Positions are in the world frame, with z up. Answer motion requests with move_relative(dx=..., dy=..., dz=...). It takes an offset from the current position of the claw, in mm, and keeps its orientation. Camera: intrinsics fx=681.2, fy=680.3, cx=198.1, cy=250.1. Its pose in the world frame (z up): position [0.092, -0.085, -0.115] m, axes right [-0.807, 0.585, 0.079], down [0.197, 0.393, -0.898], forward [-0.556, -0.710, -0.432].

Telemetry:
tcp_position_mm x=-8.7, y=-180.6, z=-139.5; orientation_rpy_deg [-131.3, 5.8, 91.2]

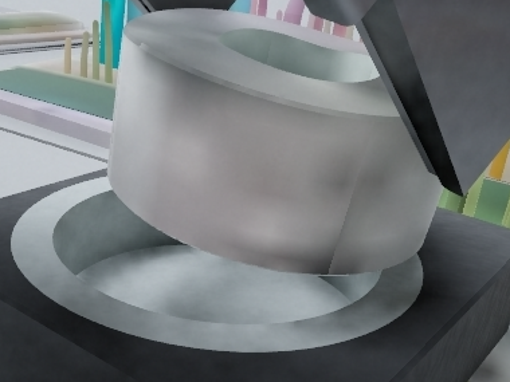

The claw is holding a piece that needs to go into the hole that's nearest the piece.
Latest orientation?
[-131.3, 5.8, 91.2]
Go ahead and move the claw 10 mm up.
move_relative(dx=0.0, dy=0.0, dz=10.0)
